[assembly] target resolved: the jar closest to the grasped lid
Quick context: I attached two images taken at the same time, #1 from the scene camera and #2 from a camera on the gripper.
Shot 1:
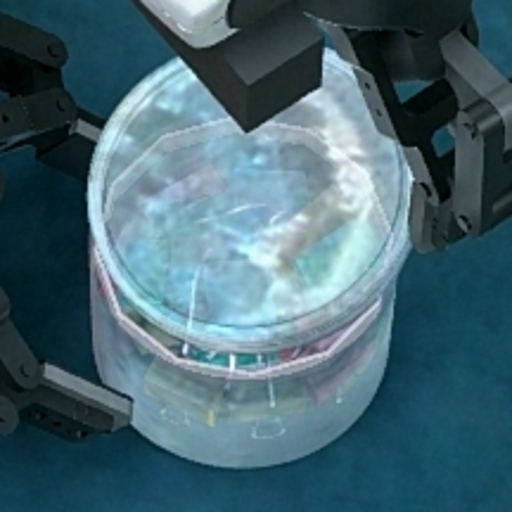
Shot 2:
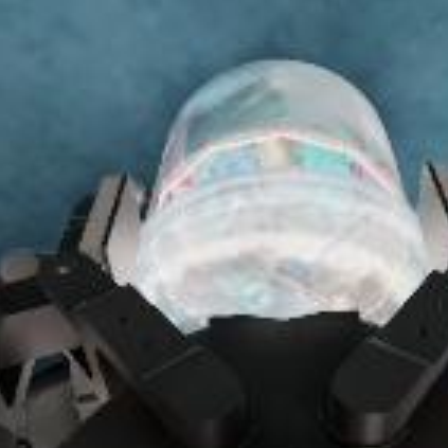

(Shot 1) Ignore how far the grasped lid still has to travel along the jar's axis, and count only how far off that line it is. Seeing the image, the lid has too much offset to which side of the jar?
The right
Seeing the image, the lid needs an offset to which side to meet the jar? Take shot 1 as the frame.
The left
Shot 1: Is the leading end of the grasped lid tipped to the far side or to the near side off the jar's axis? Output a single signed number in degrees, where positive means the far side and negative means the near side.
8
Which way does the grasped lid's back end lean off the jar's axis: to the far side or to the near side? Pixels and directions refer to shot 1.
Near side
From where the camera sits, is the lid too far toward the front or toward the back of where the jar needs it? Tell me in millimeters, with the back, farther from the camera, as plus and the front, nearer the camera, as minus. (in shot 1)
+1.7 mm
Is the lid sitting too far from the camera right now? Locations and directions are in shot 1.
Yes
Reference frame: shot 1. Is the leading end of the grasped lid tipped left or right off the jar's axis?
Right
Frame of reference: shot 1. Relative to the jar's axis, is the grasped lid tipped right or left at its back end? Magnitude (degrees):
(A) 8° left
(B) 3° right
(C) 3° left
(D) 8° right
A
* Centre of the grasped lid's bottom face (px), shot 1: (256, 200)
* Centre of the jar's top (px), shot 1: (243, 242)
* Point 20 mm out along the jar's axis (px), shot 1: (245, 210)
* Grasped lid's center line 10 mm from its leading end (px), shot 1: (252, 188)
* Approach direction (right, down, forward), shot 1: [-0.02, 0.51, 0.86]
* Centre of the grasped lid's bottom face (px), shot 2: (282, 285)
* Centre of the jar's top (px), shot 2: (279, 253)
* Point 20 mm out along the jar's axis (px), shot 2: (280, 287)
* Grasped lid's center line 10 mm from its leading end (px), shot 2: (283, 309)
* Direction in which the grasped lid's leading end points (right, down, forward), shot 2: [-0.05, -0.77, 0.63]
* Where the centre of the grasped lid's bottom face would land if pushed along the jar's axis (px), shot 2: (281, 244)
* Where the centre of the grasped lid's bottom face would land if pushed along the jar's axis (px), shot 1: (254, 238)
